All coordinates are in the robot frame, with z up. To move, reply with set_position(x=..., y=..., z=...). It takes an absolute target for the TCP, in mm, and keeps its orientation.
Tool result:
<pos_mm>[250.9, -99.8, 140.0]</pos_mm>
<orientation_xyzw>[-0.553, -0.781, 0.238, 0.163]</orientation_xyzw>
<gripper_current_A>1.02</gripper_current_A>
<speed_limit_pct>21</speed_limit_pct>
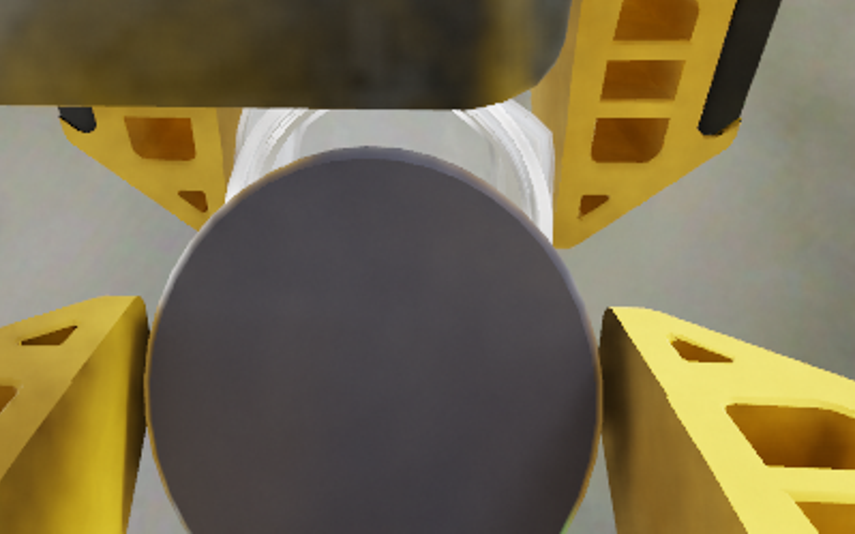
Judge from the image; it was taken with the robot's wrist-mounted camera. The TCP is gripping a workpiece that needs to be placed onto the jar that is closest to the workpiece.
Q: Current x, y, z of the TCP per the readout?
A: [250.9, -99.8, 140.0]
